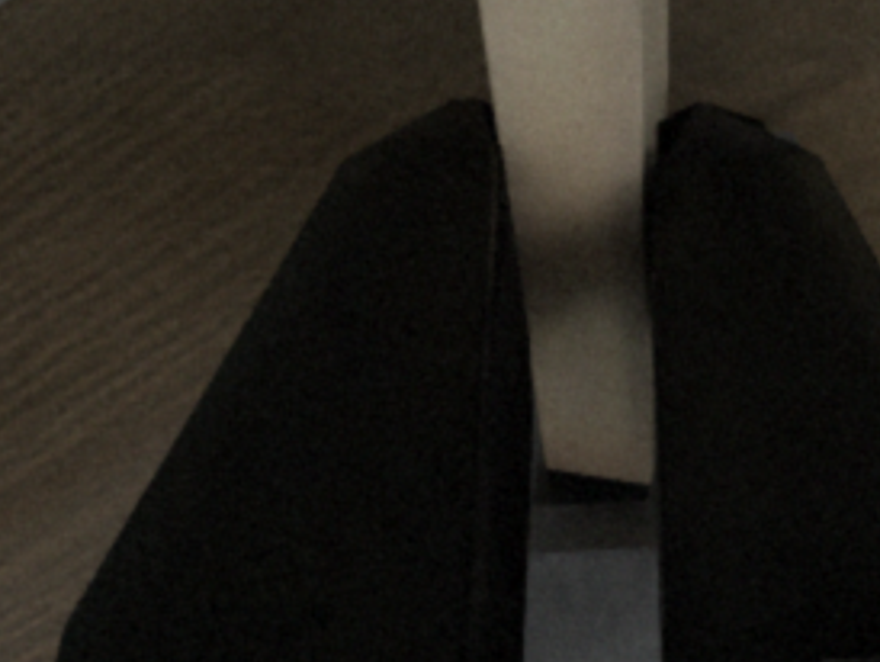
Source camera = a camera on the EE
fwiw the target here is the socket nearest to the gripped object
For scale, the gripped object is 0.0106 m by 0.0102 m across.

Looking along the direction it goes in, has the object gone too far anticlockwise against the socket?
No

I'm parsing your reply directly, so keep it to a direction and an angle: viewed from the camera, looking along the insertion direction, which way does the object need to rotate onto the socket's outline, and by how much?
counterclockwise 11°

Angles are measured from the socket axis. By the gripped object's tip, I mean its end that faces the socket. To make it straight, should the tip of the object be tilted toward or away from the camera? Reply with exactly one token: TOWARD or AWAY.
TOWARD

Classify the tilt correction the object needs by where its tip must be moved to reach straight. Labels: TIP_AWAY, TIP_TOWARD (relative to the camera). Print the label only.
TIP_TOWARD

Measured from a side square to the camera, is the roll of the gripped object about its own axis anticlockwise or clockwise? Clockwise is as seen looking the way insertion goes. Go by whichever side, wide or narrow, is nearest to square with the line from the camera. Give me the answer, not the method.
Clockwise

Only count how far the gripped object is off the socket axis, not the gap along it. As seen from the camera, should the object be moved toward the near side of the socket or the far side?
far

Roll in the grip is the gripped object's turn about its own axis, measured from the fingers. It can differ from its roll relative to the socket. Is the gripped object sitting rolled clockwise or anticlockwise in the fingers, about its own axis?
Clockwise
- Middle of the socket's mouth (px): (594, 455)
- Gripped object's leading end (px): (609, 421)
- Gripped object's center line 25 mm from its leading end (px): (598, 257)
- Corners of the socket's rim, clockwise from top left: (543, 415), (648, 409), (650, 500), (532, 506)
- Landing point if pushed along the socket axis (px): (613, 474)
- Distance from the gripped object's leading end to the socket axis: 3 mm
